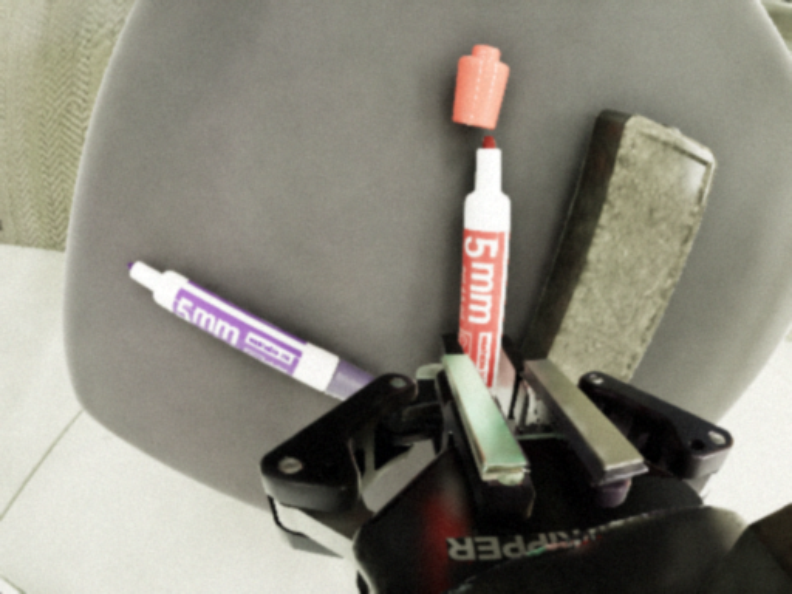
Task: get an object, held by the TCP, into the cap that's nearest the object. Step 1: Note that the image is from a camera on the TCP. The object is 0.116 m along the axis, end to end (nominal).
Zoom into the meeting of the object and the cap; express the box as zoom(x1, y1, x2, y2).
zoom(420, 90, 580, 250)
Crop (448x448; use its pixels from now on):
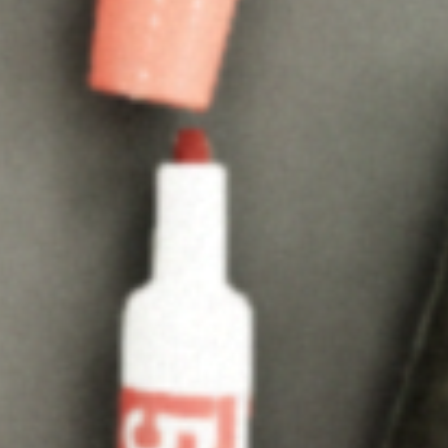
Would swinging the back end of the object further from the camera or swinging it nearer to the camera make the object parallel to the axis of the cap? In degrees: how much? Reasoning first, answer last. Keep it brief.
If it were straight, the object would be seen about 90° from end-on
It's seen about 84° from end-on
Its back end leans 90 - 84 = 6° nearer to the camera, so its leading end points further from the camera
Final answer: Further, 6 deg
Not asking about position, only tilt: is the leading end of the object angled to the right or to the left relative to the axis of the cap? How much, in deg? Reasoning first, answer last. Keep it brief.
Leading end at (191, 128)
30 mm back along its center line: (187, 348)
If it were straight, that would be at (147, 339)
The difference has a component of 39.5 px to the right
At about 7.33 px/mm, that's 39.5 / 7.33 = 5.4 mm
Its back end leans asin(5.4 / 30) = 10° that way, so its leading end points to the left
Final answer: Left, 10 deg
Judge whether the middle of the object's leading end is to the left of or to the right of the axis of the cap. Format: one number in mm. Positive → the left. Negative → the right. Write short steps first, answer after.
Leading end at (191, 128), cap at (148, 98)
Gap along the axis ≈ 2.7 mm
Pushed straight in, it lands at (195, 109)
Its miss has a component of 48.4 px to the right
Scale that way ≈ 7.68 px/mm
Offset = 48.4 / 7.68 = 6.3 mm
Final answer: -6.3
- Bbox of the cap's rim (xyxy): [96, 88, 199, 109]
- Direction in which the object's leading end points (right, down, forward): [-0.01, -0.95, -0.31]
